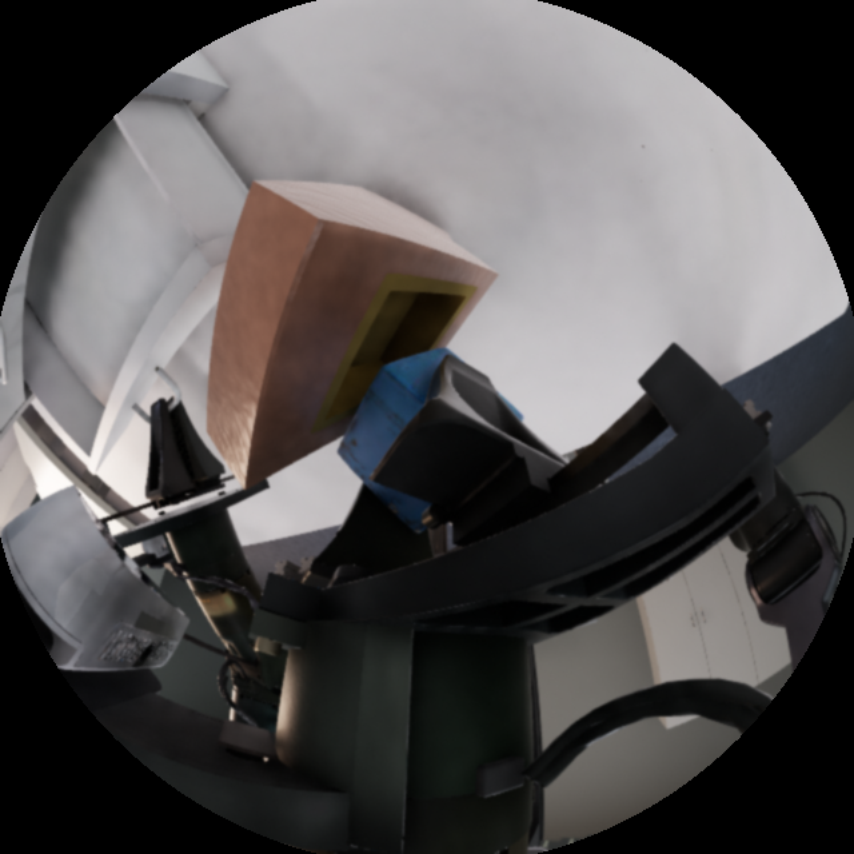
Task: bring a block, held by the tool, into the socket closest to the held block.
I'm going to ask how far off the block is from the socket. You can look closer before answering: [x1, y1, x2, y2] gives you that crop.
[250, 210, 550, 510]
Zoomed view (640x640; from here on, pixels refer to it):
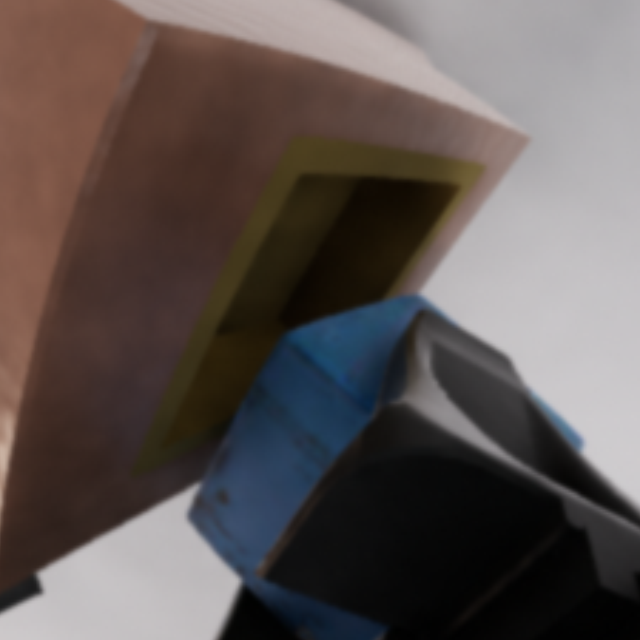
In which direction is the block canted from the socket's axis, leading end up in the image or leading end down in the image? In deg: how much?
1° down
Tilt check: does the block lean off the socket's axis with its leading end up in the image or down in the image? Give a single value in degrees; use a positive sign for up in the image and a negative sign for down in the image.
-1
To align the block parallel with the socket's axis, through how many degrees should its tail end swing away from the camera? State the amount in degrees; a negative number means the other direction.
0
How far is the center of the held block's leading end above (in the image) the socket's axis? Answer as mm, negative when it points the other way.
-15.5
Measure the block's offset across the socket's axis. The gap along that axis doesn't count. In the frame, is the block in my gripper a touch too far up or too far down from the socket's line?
down
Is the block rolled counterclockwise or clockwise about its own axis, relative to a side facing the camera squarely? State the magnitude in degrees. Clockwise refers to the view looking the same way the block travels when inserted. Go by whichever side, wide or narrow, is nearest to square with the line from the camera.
35° counterclockwise
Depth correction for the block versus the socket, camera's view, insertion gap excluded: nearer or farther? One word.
nearer
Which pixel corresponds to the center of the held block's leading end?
(303, 397)
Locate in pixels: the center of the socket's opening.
(321, 302)
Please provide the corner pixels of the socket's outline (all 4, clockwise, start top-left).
(301, 172), (463, 184), (333, 373), (159, 450)
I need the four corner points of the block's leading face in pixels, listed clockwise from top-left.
(280, 328), (418, 289), (317, 439), (181, 518)
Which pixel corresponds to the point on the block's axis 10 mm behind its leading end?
(337, 429)
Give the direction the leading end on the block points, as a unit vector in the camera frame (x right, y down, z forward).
[-0.72, -0.68, 0.14]
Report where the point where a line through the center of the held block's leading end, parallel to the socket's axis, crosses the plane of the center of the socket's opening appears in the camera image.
(292, 386)
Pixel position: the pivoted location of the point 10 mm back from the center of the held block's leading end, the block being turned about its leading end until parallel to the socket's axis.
(337, 430)
